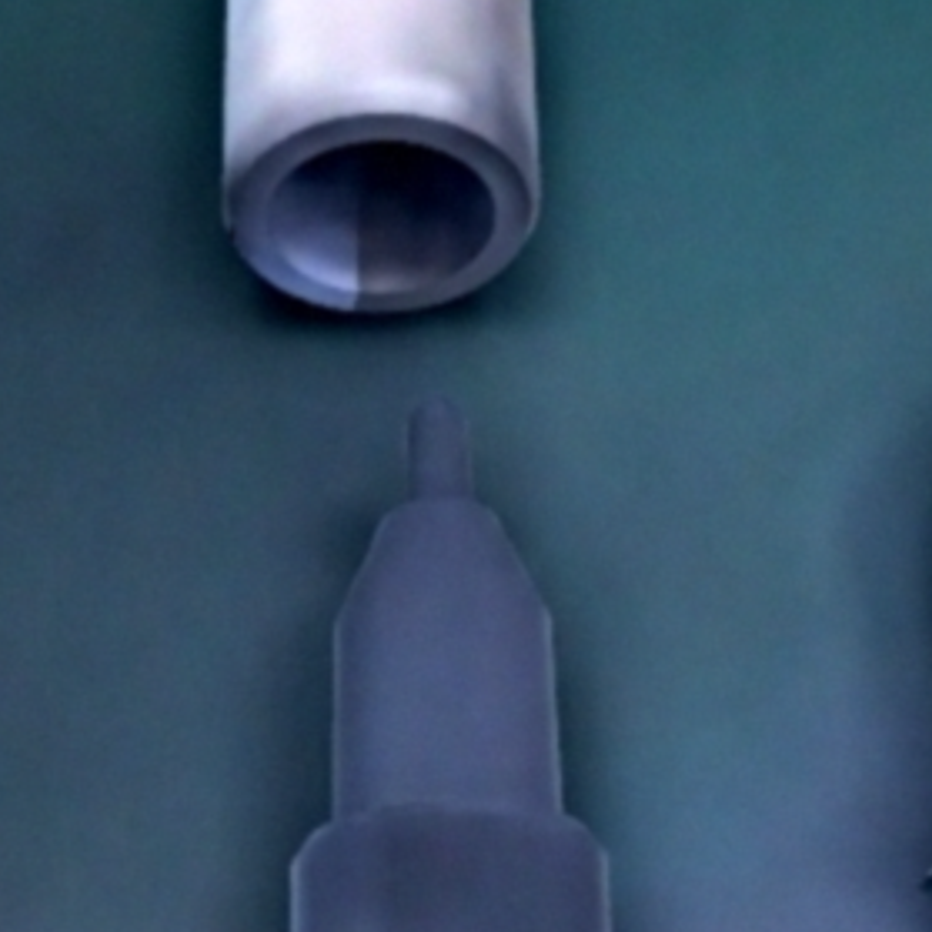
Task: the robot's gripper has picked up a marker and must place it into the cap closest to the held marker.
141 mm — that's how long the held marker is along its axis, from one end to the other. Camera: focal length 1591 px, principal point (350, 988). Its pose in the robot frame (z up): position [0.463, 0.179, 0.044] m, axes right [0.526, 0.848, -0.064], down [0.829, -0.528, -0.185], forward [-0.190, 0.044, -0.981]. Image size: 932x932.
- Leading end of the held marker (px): (435, 394)
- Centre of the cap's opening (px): (380, 221)
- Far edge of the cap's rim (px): (383, 292)
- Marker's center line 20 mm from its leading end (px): (446, 810)
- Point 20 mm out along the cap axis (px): (385, 606)
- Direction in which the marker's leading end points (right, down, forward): [-0.01, -0.98, 0.20]
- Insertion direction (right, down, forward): [-0.01, -0.98, 0.19]
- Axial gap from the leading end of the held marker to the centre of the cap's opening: 10.6 mm
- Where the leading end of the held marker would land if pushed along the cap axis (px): (431, 189)
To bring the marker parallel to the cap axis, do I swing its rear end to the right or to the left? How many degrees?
0°
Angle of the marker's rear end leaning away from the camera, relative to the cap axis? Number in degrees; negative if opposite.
-1
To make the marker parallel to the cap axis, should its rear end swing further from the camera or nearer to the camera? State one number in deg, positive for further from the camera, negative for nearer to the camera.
1
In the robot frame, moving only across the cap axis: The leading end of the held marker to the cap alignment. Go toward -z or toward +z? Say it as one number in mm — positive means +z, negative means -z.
-2.1
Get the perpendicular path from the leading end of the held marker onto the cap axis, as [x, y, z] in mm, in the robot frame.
[-1.3, -2.1, -2.1]
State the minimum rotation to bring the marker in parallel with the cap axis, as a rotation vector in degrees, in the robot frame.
[0, 1, 0]
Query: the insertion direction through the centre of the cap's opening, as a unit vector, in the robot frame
[-0.85, 0.52, 0.00]
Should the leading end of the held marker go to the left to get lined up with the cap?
Yes
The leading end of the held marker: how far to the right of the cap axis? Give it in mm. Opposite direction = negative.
2.5
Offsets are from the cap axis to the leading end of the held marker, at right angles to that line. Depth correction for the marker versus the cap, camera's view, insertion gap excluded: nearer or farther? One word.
farther
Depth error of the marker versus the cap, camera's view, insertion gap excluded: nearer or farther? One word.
nearer
